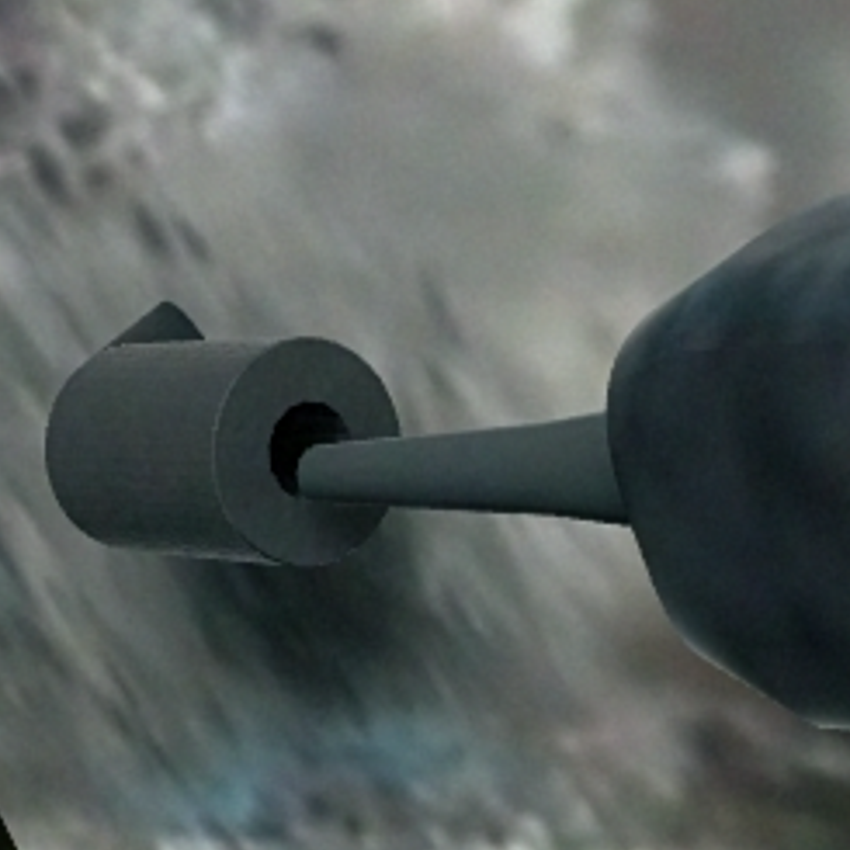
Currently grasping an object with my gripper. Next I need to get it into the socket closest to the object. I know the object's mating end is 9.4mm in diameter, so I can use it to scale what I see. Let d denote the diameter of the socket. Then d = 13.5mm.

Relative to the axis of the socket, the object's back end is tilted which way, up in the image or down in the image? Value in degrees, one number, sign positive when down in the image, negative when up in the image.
-2
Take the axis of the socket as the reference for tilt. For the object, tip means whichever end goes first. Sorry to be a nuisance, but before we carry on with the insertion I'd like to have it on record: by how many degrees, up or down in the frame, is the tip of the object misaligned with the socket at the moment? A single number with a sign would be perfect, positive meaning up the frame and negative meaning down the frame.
-2°
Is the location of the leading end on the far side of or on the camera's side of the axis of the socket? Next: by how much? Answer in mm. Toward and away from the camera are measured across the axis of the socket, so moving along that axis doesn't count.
3.0 mm to the camera's side
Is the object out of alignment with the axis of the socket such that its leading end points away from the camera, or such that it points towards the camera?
towards
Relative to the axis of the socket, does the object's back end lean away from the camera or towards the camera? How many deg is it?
4° away
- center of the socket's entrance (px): (311, 451)
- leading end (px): (319, 474)
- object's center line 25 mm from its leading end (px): (450, 471)
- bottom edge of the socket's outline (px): (309, 502)
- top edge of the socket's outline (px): (313, 400)
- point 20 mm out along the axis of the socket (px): (401, 454)
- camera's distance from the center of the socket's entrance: 30.1 cm
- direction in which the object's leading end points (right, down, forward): [-0.68, 0.06, 0.73]
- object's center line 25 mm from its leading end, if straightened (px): (438, 479)
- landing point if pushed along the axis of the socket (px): (291, 473)
